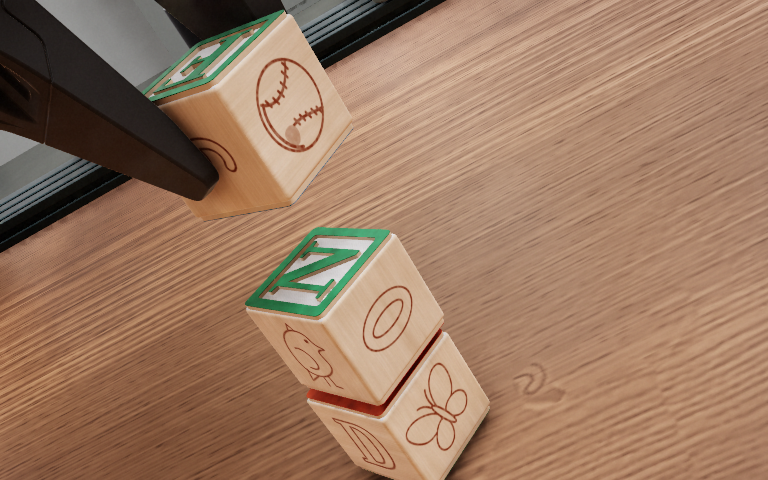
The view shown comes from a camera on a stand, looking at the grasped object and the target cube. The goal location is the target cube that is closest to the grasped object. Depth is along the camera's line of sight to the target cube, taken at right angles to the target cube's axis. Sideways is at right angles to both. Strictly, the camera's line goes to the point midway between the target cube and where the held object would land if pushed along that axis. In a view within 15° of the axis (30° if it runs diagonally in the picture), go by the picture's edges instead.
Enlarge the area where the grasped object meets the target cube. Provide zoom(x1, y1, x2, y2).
zoom(120, 0, 580, 460)
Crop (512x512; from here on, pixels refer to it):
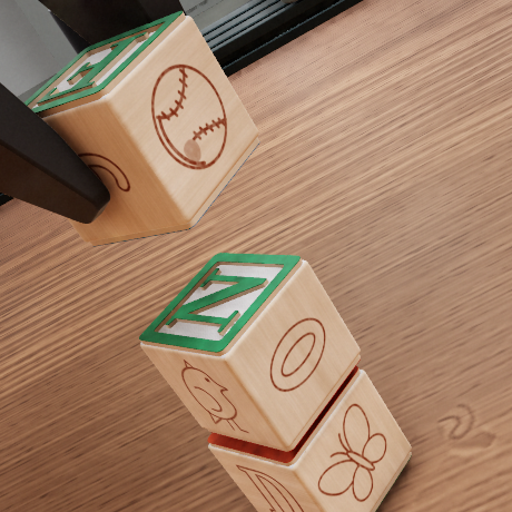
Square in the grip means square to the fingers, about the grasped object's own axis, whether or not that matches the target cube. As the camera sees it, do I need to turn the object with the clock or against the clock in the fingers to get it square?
with
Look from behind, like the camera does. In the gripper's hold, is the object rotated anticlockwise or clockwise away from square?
It's rotated anticlockwise by 12.0 degrees.
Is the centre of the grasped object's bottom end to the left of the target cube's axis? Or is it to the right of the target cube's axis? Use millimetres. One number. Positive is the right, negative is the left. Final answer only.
4.9
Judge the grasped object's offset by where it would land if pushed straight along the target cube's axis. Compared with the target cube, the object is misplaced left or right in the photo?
Right
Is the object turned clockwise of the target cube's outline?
No.
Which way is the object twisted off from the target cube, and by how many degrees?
Counterclockwise, 11.3°
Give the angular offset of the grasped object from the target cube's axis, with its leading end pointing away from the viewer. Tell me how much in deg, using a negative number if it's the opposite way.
-0.6
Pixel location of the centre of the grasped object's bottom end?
(176, 193)
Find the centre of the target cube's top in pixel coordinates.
(218, 298)
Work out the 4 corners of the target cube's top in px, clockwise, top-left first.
(216, 252), (303, 254), (220, 353), (135, 339)
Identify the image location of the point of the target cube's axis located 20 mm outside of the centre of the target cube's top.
(168, 225)
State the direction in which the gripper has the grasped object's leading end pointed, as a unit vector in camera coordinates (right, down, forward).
[0.47, 0.75, 0.46]
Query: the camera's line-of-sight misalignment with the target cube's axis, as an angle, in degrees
62.7°
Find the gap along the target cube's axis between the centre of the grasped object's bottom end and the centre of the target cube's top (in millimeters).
24.9 mm
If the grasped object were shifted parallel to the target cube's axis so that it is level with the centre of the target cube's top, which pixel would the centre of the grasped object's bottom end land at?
(237, 285)
